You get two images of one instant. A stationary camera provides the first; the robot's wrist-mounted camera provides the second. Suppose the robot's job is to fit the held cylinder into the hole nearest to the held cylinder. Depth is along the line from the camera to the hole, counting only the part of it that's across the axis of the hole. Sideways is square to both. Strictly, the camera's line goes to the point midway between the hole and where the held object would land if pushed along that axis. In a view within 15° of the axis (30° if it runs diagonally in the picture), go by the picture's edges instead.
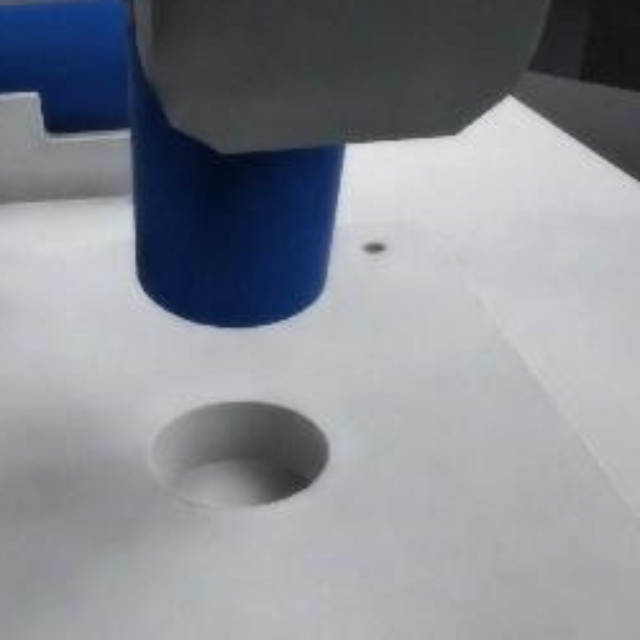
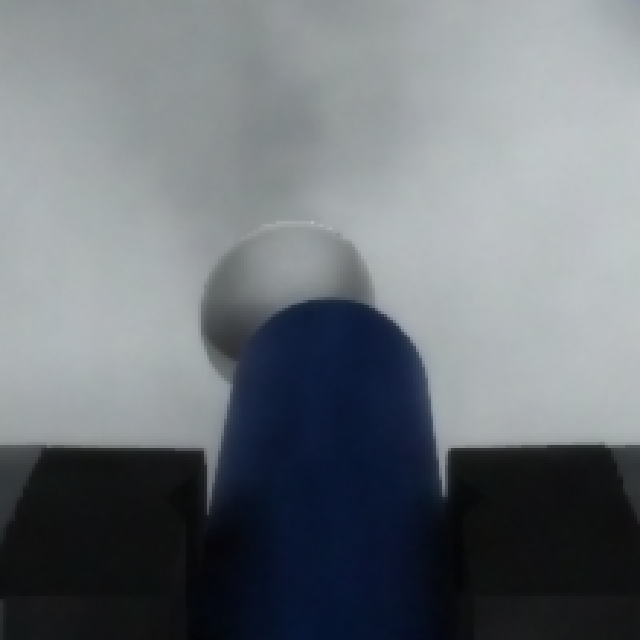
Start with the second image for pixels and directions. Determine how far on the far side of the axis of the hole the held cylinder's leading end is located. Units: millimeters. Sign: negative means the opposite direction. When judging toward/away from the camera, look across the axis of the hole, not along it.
0
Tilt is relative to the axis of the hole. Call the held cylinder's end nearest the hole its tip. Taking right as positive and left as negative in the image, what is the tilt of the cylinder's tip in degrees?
12°
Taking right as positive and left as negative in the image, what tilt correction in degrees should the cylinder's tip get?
-12°
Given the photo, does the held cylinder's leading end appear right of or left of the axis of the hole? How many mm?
0 mm
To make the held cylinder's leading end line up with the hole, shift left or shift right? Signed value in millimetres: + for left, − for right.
0
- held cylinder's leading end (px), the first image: (231, 271)
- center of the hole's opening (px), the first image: (237, 448)
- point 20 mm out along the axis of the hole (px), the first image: (230, 250)
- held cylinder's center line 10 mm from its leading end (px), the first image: (236, 164)
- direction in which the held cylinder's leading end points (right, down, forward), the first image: [-0.01, 0.73, 0.68]
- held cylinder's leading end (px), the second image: (330, 393)
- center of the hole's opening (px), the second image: (289, 311)
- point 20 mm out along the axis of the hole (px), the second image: (334, 403)
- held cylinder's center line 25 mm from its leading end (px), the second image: (326, 583)
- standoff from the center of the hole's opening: 18 mm
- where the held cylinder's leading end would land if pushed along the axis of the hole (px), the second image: (289, 311)
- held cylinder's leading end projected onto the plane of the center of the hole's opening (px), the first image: (238, 448)
